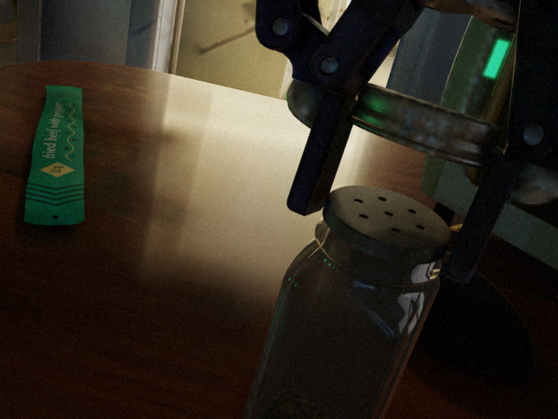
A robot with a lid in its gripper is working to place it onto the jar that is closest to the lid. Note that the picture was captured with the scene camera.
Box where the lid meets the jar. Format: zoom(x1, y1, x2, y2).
zoom(280, 10, 550, 280)
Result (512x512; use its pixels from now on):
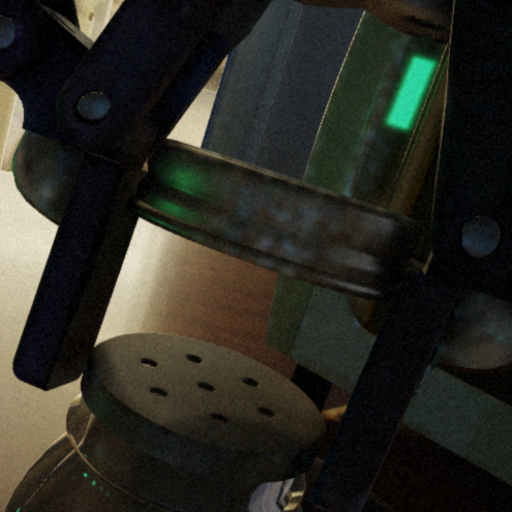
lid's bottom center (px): (258, 251)
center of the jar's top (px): (207, 386)
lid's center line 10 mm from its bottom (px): (281, 191)
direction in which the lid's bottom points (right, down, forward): [-0.30, 0.92, 0.26]
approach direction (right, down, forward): [-0.21, 0.88, 0.42]
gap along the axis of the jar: 23.7 mm
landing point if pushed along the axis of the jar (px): (214, 383)
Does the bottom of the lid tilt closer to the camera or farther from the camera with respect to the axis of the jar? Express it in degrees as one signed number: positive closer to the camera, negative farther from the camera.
11
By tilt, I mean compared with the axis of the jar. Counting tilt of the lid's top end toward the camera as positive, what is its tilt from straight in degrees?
-11°
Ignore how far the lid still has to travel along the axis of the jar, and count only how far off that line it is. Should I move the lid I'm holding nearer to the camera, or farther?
I should move it nearer.
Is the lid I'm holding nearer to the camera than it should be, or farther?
It's farther than it should be.
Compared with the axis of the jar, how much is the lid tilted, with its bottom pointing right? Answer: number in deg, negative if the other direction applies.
-3
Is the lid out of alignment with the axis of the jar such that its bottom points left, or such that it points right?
left
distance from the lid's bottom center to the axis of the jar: 2.5 mm
